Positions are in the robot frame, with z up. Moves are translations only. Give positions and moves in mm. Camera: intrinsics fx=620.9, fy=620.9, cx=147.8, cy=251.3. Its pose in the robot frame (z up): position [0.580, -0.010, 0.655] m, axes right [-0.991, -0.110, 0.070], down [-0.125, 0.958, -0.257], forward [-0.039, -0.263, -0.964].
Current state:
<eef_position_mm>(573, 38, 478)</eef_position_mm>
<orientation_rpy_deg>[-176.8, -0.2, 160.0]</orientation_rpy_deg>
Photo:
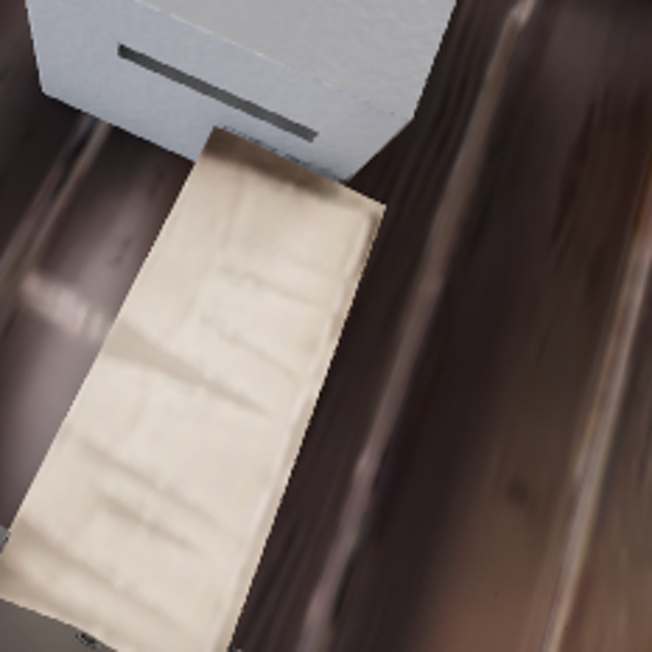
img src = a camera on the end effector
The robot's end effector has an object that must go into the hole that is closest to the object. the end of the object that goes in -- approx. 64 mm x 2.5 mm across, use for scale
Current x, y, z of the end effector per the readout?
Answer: (573, 38, 478)
